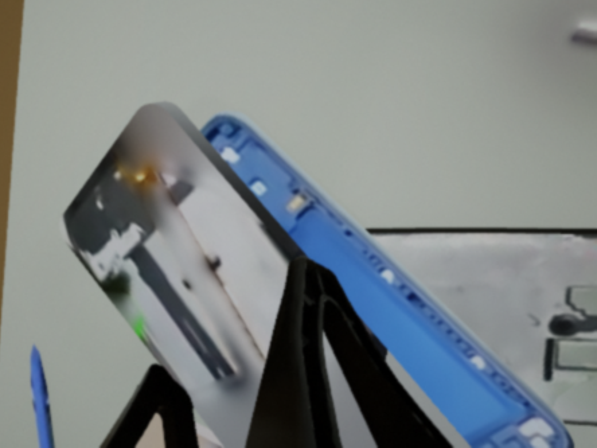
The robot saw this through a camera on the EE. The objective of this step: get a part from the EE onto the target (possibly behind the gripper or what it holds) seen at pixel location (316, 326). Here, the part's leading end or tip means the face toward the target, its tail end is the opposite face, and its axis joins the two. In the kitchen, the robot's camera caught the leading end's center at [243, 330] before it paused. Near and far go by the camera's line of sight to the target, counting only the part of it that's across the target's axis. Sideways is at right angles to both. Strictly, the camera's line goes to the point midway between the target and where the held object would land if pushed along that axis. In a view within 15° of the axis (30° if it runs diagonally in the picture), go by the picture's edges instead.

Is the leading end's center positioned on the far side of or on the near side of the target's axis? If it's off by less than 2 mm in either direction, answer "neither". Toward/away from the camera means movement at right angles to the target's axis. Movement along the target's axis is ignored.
neither
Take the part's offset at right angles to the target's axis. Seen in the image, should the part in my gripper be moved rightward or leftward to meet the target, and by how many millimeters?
Rightward, 21.8 mm
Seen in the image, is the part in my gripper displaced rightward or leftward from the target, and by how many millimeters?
Leftward, 21.8 mm
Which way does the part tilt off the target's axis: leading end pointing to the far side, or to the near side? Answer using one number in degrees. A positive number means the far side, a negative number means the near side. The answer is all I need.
-9
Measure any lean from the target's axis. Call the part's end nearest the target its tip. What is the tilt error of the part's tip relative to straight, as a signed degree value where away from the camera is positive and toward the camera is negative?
-9°
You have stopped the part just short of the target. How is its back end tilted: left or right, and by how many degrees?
Left, 2°
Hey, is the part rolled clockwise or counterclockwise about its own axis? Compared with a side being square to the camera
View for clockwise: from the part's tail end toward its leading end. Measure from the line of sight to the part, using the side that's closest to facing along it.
clockwise
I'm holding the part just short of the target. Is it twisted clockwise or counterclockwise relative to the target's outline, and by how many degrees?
Clockwise, 6 degrees.
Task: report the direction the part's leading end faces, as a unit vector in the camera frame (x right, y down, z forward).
[0.42, -0.28, 0.87]
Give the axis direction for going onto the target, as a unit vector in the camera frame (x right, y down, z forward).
[0.33, -0.16, 0.93]
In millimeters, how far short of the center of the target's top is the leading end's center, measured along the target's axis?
29.8 mm
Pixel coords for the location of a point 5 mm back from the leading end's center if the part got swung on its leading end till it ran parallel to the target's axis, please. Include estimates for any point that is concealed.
[238, 337]
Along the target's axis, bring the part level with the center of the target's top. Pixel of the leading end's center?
[269, 295]
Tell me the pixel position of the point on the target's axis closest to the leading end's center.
[299, 368]
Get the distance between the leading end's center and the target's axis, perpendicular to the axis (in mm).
21.8
